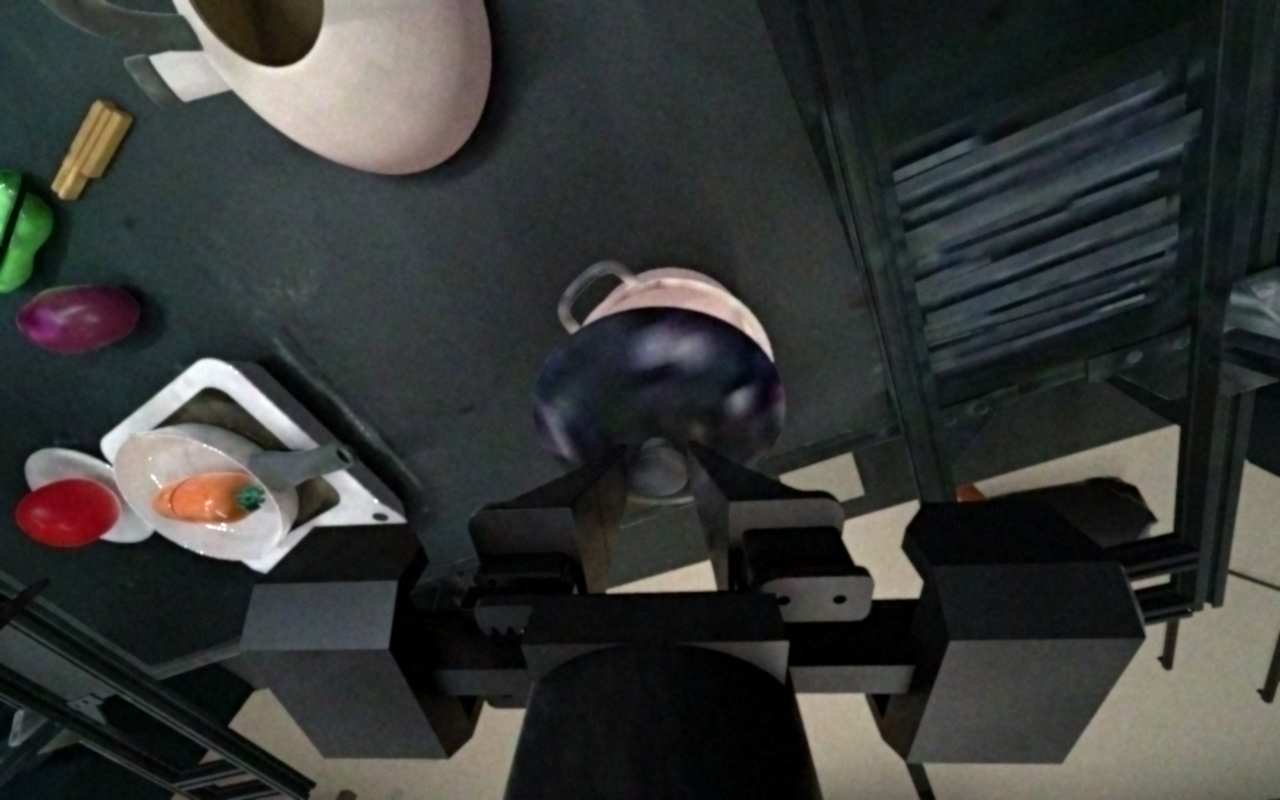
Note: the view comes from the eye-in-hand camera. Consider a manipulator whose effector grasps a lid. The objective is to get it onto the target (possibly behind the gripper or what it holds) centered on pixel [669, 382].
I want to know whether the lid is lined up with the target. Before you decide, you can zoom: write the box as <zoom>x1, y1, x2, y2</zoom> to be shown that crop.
<zoom>410, 60, 880, 530</zoom>
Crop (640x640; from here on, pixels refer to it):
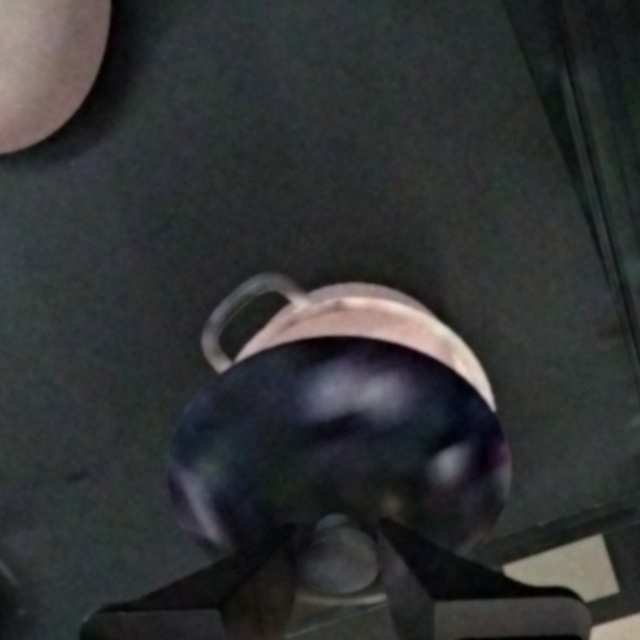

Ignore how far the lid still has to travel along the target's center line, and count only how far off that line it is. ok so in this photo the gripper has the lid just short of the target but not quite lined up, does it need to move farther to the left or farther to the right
farther to the right

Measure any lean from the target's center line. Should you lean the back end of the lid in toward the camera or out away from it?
toward

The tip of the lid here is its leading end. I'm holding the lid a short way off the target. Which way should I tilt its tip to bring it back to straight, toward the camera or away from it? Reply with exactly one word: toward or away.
away
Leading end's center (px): (337, 490)
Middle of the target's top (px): (353, 439)
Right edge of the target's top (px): (495, 440)
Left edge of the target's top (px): (215, 438)
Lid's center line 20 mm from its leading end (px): (337, 531)
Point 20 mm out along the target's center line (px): (354, 462)
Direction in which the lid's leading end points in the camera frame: [0.02, -0.61, 0.80]
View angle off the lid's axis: 40°
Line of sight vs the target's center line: 25°
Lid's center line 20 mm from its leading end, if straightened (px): (336, 522)
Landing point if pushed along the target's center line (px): (338, 440)
